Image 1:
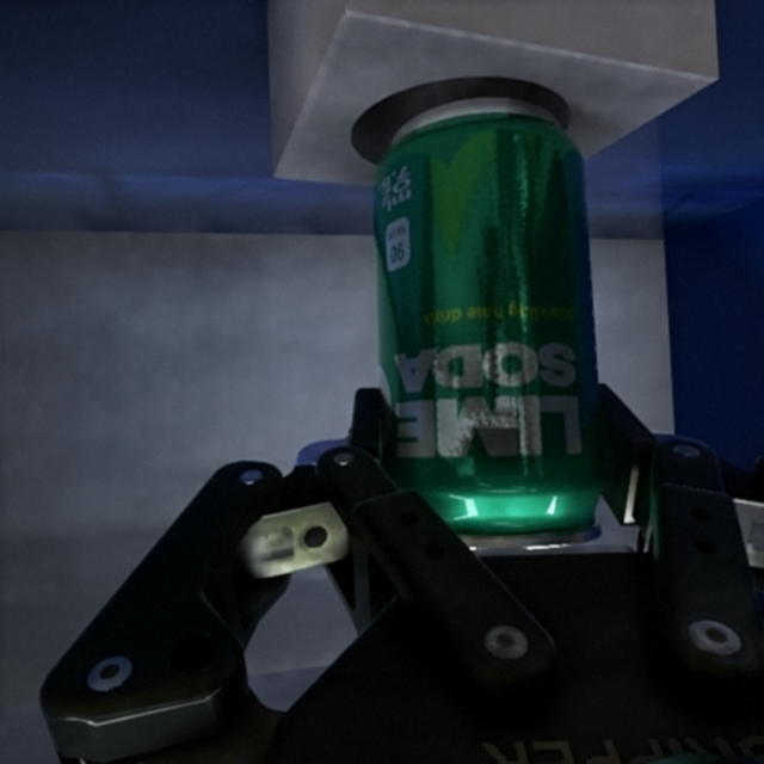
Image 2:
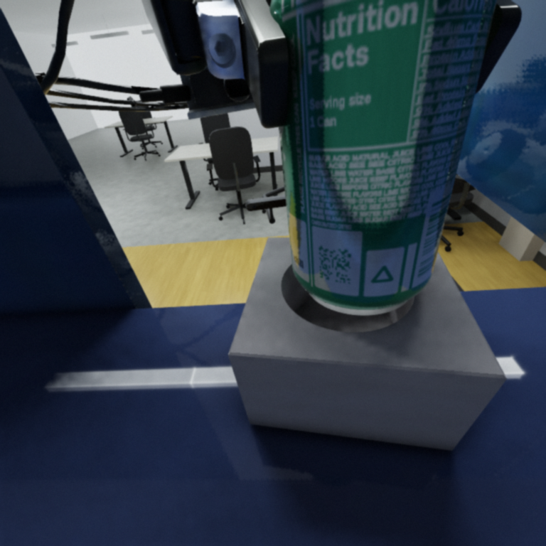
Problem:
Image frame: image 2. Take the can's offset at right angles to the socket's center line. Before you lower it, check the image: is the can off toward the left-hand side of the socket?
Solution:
No

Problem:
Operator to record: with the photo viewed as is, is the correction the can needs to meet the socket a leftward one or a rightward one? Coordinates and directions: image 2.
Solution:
Leftward

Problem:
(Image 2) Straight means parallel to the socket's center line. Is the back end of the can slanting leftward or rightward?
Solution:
It slants leftward.

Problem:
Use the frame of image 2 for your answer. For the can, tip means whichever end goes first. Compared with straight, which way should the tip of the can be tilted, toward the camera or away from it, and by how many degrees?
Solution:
Away from the camera, 4°

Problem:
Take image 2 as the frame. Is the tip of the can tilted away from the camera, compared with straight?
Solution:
No

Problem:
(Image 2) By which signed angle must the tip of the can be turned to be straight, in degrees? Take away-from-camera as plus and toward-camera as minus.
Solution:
+4°
